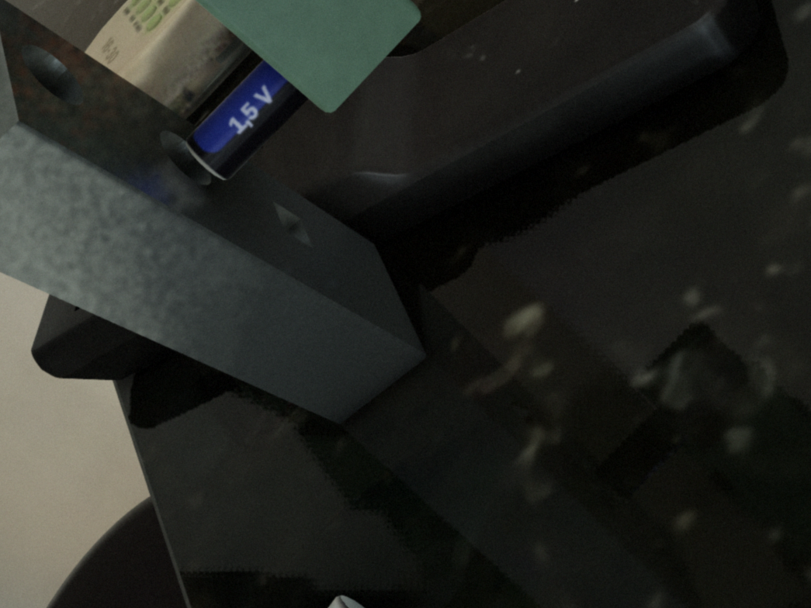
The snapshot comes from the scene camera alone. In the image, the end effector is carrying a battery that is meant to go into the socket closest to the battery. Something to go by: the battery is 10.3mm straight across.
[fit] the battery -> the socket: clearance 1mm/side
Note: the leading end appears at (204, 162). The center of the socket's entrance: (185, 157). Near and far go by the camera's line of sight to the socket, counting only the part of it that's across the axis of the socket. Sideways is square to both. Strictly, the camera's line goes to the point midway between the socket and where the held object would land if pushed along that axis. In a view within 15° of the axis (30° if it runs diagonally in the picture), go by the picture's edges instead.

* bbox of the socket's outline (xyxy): [160, 130, 211, 184]
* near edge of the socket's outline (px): (176, 165)
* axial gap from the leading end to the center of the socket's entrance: 0.27 cm
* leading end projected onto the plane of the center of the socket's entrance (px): (193, 172)
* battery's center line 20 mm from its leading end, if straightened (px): (286, 90)

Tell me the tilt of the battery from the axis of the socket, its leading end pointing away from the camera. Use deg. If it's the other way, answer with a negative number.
-11

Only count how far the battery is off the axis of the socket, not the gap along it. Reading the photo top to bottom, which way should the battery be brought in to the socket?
Toward the top

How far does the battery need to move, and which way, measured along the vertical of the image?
2.7 mm toward the top

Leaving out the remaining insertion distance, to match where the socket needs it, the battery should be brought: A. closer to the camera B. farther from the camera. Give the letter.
B

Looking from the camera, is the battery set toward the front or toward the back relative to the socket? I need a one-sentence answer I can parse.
It is set toward the front.

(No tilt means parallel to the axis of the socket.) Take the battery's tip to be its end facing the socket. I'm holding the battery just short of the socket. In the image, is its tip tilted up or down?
Down

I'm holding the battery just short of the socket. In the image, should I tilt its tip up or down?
Up
